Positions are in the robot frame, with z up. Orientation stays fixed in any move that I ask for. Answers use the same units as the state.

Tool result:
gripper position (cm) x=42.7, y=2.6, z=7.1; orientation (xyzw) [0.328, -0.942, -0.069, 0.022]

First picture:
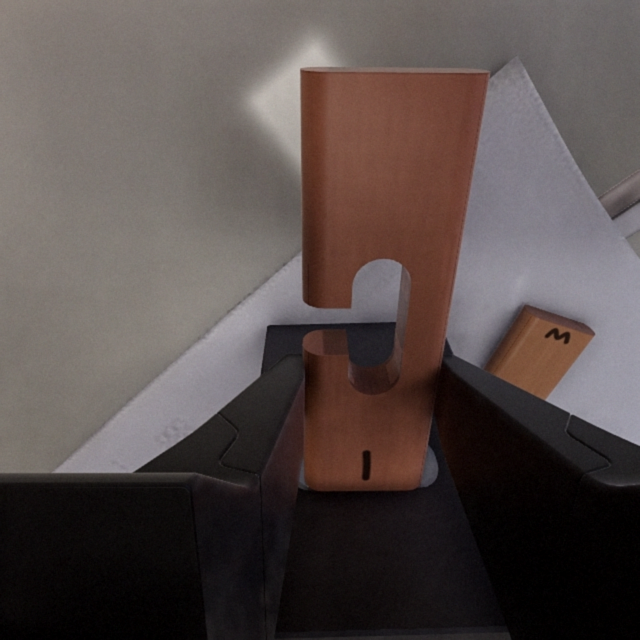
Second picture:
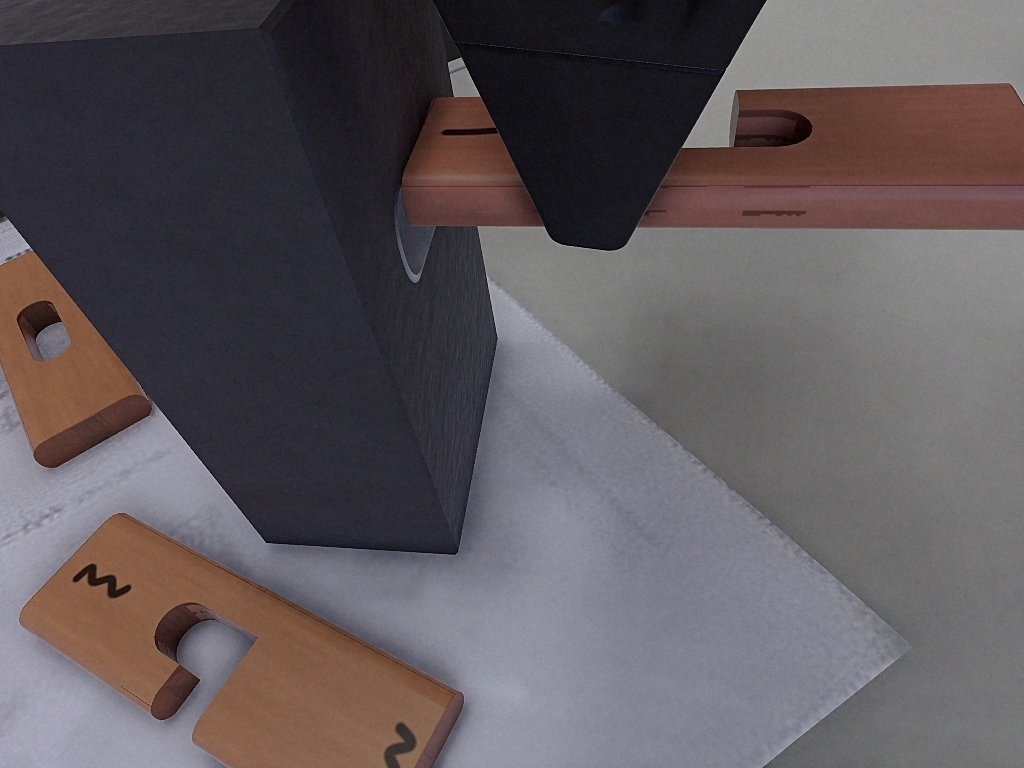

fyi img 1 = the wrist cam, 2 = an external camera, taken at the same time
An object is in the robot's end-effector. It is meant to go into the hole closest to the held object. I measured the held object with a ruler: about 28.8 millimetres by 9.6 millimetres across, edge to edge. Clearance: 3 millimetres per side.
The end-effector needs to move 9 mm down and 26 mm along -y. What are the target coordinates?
x=42.7, y=0.0, z=6.2
